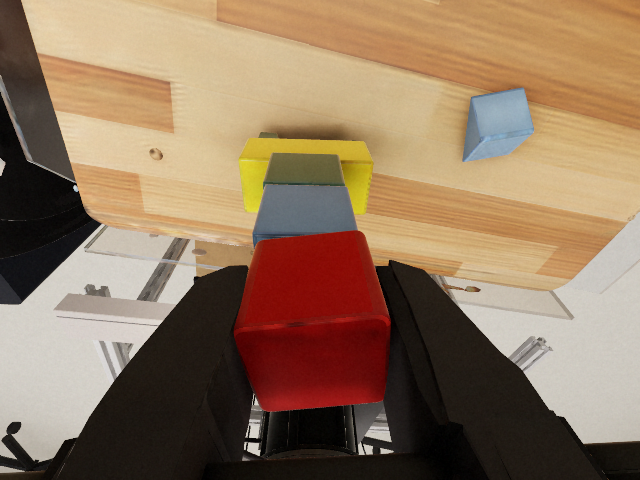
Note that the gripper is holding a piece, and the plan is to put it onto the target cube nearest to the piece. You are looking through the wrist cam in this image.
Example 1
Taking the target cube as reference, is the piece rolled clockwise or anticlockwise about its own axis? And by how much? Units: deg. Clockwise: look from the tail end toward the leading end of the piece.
8.1° anticlockwise

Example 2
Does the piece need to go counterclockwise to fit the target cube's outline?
No

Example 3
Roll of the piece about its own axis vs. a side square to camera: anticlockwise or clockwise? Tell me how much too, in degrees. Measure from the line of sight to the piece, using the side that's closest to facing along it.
5.1° anticlockwise

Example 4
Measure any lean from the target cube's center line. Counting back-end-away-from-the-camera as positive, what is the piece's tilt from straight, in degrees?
-4.4 degrees

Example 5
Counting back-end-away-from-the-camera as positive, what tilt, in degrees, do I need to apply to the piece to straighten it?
4.4 degrees

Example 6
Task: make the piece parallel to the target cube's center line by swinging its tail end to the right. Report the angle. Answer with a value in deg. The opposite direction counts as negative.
-0.1

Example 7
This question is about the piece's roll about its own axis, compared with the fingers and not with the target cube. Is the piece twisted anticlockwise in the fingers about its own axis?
Yes

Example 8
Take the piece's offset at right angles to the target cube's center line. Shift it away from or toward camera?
Away

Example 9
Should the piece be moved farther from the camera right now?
Yes

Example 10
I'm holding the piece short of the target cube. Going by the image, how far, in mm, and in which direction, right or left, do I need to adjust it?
2.8 mm, left

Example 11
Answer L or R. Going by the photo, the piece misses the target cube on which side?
R
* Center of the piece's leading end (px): [315, 276]
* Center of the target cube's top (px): [305, 274]
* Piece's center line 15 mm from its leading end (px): [316, 315]
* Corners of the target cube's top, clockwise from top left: [250, 233], [361, 235], [350, 307], [259, 306]
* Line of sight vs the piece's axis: 39.5°
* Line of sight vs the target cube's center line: 43.5°
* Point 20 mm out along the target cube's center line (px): [304, 332]
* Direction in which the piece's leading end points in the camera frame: [-0.03, -0.54, 0.84]
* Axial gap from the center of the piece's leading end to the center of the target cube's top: 1.6 mm
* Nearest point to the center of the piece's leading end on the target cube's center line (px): [305, 278]
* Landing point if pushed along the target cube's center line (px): [314, 272]
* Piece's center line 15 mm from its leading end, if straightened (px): [316, 318]
